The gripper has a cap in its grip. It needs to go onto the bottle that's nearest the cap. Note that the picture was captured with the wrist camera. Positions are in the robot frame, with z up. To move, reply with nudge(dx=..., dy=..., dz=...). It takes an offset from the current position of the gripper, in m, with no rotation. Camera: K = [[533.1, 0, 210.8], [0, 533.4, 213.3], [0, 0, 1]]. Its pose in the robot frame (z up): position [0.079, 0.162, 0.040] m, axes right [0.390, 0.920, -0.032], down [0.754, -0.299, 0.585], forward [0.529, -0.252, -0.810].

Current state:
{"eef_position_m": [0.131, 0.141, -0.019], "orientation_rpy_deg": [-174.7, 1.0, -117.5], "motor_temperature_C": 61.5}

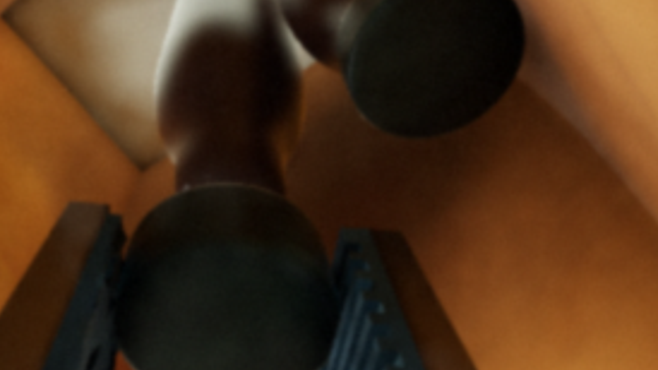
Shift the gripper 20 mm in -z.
nudge(dx=0.000, dy=0.000, dz=-0.020)
